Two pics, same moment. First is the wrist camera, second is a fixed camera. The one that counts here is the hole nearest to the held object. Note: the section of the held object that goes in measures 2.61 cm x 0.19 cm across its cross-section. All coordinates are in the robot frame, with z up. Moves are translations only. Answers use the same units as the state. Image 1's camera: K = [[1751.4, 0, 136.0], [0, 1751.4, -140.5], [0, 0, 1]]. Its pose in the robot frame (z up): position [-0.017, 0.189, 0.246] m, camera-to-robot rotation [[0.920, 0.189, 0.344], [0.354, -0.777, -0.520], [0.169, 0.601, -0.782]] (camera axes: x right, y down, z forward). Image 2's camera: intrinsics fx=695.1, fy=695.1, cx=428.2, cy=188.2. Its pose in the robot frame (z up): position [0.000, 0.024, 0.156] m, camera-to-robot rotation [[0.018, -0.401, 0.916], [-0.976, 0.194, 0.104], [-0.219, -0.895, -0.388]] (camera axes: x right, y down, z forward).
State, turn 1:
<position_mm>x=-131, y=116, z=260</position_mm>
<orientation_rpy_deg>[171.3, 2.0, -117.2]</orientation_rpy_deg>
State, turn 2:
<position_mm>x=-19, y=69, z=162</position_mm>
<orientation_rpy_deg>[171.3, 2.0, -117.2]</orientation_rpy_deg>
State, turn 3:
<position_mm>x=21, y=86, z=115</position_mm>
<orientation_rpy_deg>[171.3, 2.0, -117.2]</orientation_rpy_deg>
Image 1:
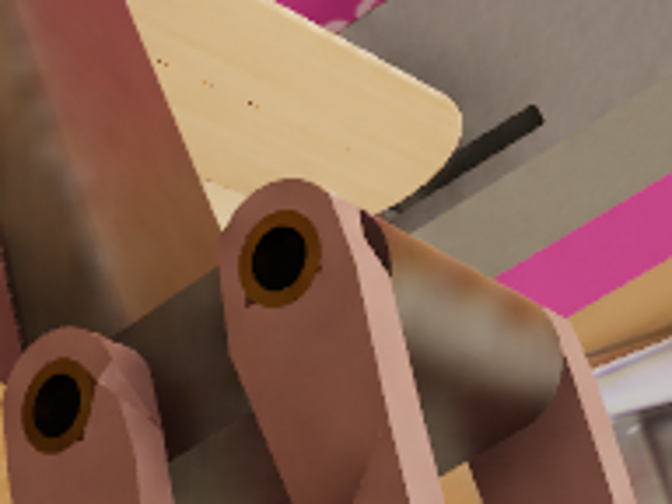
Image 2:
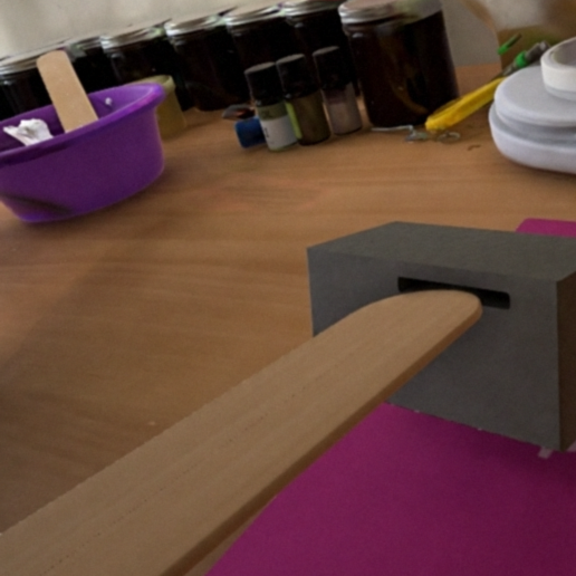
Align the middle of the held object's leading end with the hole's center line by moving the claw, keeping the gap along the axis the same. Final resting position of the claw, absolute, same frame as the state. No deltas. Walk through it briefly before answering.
Now at x=21, y=86, z=115
Move by x=2, y=4, z=-3
x: 21 + 2 = 23
y: 86 + 4 = 90
z: 115 - 3 = 112
=> x=23, y=90, z=112
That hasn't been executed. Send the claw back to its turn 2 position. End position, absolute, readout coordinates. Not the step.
x=-19, y=69, z=162
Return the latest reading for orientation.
[171.3, 2.0, -117.2]
